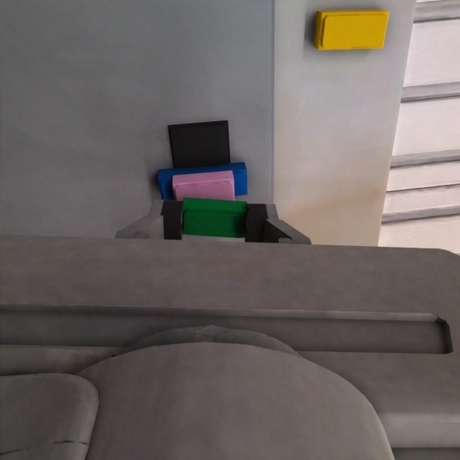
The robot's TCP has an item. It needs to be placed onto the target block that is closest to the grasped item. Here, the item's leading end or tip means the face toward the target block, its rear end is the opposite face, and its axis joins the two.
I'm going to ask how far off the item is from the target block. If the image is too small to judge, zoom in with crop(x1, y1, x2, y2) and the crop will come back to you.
crop(150, 140, 280, 270)
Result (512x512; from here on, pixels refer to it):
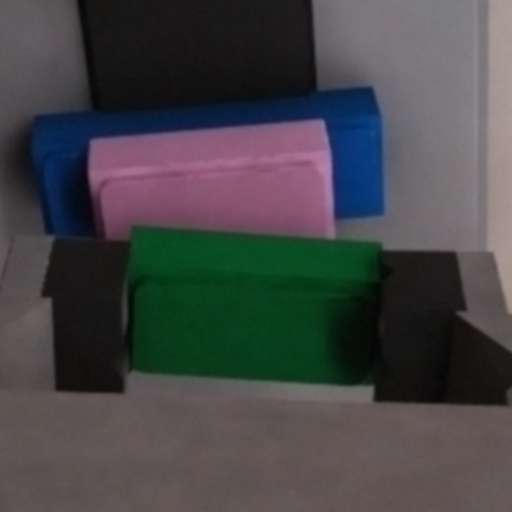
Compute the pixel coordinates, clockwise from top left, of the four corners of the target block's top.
[96, 183], [324, 164], [329, 257], [109, 276]
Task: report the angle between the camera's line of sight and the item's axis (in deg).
33
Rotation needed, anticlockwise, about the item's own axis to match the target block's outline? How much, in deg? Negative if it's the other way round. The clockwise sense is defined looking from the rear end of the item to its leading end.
8
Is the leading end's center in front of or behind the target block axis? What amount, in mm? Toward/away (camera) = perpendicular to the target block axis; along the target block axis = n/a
4.2 mm behind
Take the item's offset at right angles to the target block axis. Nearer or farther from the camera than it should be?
farther
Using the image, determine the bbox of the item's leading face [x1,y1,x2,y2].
[128, 224, 383, 344]
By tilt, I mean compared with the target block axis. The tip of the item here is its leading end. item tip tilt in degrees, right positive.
5
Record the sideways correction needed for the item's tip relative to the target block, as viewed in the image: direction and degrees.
Left, 5°
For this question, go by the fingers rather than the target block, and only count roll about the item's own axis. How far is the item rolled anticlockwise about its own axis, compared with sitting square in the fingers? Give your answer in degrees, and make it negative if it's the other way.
-2
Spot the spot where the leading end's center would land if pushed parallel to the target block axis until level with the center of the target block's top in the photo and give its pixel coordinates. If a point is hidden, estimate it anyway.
[249, 245]
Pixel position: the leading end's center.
[253, 286]
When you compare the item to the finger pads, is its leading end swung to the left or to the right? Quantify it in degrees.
0°
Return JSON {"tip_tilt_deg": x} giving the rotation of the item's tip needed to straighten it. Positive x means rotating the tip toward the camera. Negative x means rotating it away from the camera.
{"tip_tilt_deg": -2}
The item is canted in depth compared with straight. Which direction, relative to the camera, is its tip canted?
Toward the camera
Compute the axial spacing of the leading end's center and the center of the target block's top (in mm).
10.7
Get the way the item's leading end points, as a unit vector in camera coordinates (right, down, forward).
[-0.01, -0.58, 0.82]
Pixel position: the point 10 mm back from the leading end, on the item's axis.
[252, 329]
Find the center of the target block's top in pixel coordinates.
[215, 221]
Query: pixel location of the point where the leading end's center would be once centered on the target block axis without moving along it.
[218, 261]
